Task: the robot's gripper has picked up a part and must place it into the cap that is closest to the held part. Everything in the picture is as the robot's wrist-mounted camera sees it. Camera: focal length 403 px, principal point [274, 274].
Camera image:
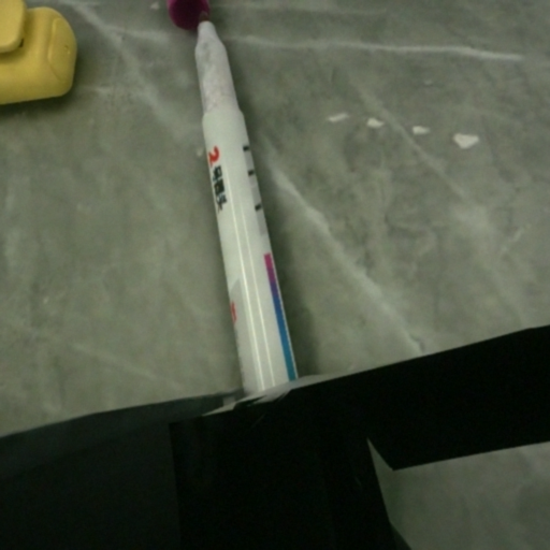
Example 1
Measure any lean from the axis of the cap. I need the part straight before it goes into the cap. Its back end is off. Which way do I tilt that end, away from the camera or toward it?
Away from the camera.
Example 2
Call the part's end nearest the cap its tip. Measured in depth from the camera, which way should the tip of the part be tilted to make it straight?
Toward the camera
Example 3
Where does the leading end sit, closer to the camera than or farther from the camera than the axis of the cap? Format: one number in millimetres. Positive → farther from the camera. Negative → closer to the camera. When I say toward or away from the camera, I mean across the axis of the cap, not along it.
-0.1
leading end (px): [203, 13]
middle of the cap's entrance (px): [189, 12]
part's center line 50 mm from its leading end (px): [232, 173]
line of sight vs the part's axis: 38 degrees
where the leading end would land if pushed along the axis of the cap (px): [202, 10]
